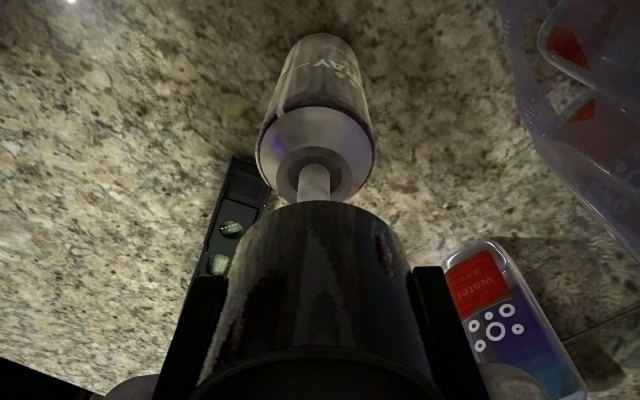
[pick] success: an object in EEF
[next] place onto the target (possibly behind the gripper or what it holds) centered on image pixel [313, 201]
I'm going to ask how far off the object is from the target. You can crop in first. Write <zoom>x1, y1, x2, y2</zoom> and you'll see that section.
<zoom>140, 70, 470, 400</zoom>
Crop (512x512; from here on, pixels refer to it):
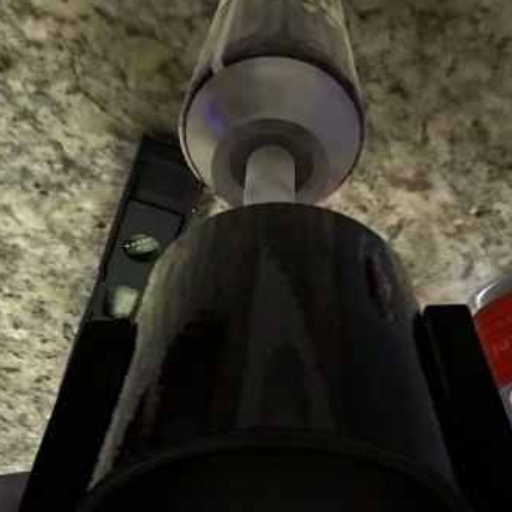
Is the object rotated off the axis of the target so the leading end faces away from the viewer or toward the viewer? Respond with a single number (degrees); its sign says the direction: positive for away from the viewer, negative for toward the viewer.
6
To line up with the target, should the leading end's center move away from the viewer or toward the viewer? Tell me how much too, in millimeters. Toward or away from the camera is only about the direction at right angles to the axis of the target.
toward, 4.8 mm
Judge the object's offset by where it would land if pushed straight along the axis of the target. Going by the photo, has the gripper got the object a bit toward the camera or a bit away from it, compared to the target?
A bit away from the camera, 4.8 mm.
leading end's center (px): (280, 319)
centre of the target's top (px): (269, 203)
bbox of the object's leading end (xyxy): [145, 201, 416, 414]
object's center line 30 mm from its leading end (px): (278, 455)
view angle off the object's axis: 40°
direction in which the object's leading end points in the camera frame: [0.01, -0.48, 0.87]
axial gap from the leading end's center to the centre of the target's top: 31.7 mm
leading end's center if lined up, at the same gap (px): (264, 301)
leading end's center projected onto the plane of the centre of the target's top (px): (281, 220)
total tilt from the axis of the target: 6°
